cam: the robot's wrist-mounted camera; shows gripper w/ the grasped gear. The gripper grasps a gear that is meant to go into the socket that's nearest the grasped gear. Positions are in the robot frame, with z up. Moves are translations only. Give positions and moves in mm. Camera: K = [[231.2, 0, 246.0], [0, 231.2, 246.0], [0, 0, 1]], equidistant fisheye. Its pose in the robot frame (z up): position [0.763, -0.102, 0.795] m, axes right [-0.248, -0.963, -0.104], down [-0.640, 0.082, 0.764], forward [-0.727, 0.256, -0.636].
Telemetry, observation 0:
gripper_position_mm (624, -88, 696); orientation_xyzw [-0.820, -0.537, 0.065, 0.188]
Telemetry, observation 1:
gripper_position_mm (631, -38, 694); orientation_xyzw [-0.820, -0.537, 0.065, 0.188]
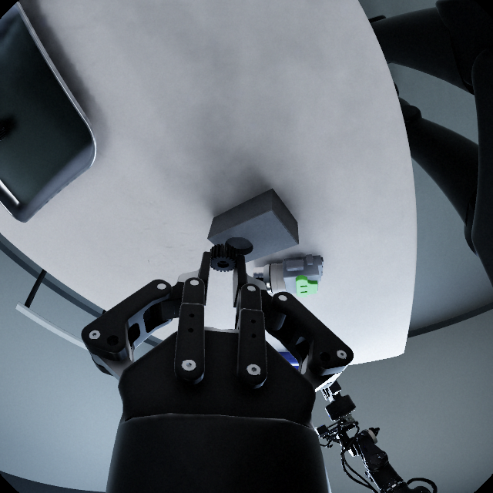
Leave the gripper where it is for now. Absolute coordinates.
(631, -38, 694)
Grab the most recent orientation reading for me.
[-0.820, -0.537, 0.065, 0.188]
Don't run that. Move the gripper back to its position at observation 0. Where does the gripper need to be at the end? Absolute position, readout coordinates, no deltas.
(624, -88, 696)
